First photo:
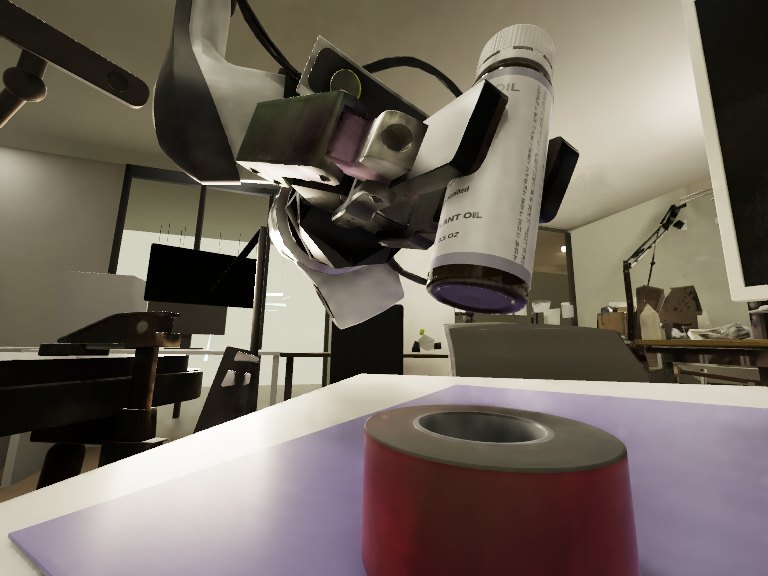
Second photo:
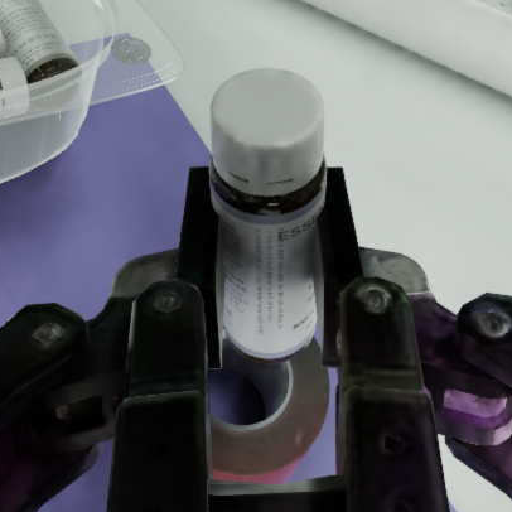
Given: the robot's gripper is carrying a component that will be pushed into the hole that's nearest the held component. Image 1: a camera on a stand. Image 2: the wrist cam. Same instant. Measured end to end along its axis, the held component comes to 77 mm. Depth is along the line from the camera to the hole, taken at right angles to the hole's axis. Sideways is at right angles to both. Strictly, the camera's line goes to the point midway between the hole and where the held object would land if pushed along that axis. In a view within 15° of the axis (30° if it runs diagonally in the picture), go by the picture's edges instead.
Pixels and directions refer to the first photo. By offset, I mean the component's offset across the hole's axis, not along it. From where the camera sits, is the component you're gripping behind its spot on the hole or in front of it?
In front
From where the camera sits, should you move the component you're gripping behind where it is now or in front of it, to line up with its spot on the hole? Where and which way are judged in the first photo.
Behind
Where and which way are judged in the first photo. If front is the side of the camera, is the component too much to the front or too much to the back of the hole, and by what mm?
Too much to the front, 0.9 mm.
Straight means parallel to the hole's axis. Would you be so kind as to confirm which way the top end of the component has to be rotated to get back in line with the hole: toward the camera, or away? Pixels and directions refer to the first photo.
Toward
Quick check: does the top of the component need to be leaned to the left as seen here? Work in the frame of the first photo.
Yes.
